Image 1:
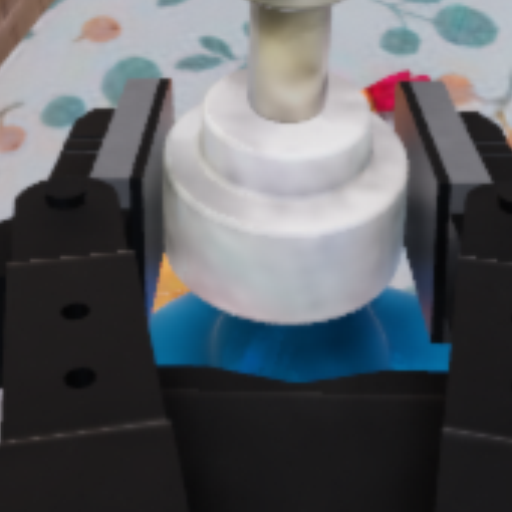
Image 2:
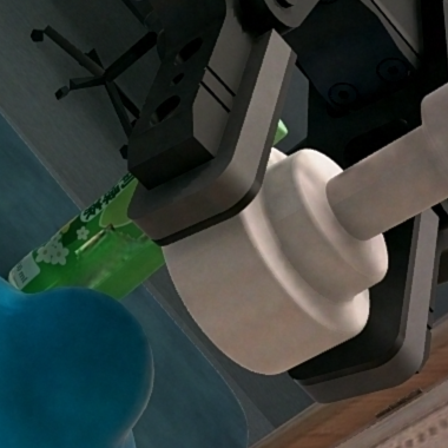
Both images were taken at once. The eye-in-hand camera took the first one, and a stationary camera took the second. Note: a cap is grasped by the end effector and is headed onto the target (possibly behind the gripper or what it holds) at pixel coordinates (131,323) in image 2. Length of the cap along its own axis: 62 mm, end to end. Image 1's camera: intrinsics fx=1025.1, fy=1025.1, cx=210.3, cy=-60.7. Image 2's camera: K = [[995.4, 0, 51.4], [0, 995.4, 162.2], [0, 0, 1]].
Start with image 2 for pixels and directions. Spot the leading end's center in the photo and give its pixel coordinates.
[227, 277]

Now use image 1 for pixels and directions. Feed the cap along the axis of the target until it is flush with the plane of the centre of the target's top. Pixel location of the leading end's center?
[278, 307]

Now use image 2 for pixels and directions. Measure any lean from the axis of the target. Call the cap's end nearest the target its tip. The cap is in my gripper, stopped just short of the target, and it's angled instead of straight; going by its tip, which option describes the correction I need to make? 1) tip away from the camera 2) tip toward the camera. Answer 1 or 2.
2

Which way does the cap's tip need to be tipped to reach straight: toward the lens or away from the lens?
Toward the lens, by 13°.

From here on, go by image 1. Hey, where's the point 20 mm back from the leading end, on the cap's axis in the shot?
[285, 128]

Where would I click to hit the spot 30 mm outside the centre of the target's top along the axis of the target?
[310, 192]

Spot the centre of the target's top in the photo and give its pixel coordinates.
[302, 309]

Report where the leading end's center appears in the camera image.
[281, 238]

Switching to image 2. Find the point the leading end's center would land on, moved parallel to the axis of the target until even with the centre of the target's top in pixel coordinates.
[146, 337]

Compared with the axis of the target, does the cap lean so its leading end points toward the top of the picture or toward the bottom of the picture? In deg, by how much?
Up, 6°

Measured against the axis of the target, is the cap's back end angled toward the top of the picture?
No

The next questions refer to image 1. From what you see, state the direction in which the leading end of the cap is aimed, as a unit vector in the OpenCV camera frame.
[-0.01, 0.91, 0.41]

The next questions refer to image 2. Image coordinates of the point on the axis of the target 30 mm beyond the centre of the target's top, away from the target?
[264, 223]

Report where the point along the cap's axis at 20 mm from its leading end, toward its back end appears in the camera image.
[323, 223]

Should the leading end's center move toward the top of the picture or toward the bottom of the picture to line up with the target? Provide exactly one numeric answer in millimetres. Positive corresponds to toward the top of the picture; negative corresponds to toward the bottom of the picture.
3.5

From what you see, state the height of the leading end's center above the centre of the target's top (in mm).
18.6 mm
